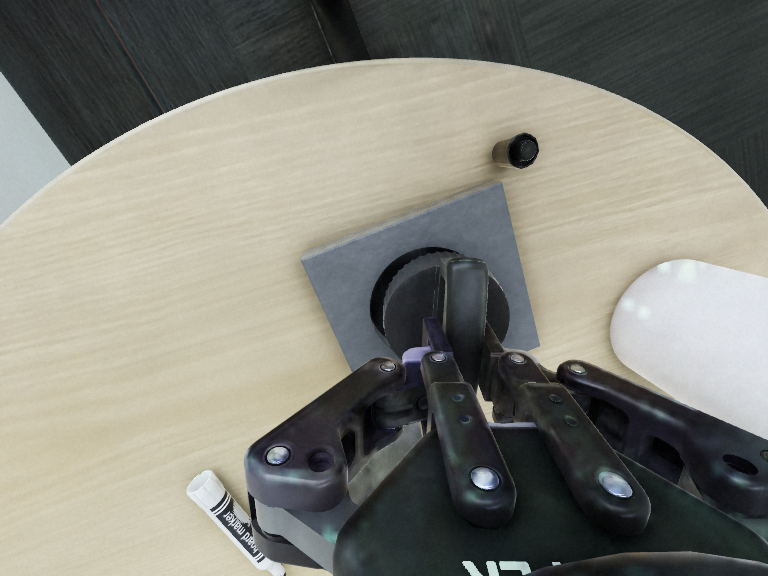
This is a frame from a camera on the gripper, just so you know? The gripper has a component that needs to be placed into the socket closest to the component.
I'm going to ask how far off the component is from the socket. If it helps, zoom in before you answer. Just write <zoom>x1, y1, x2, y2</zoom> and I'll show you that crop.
<zoom>330, 230, 540, 440</zoom>
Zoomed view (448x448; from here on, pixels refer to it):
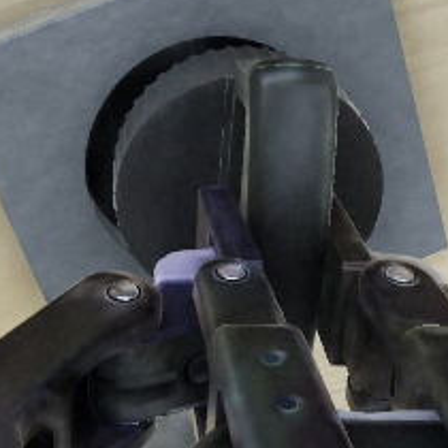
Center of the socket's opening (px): x=211, y=161
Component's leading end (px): x=236, y=163
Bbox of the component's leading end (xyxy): [113, 44, 361, 269]
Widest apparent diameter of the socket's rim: 254 px
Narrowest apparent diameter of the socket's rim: 231 px
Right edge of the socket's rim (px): x=333, y=155
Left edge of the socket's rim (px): x=84, y=167
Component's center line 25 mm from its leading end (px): x=250, y=206
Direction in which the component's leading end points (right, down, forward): [0.01, -0.38, 0.93]
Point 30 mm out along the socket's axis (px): x=241, y=204
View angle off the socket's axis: 26°
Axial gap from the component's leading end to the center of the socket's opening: 6.4 mm
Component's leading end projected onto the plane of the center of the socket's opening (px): x=230, y=155
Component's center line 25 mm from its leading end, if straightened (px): x=265, y=199

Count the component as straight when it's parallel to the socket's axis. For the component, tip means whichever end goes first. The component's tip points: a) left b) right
b

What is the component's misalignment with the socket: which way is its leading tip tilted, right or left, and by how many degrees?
Right, 8 degrees

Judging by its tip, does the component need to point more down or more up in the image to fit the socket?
down

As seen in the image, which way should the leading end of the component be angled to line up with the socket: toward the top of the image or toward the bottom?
bottom

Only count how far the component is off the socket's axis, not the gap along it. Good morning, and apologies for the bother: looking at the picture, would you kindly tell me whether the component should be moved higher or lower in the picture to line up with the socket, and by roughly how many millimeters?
Lower, by 1.6 mm
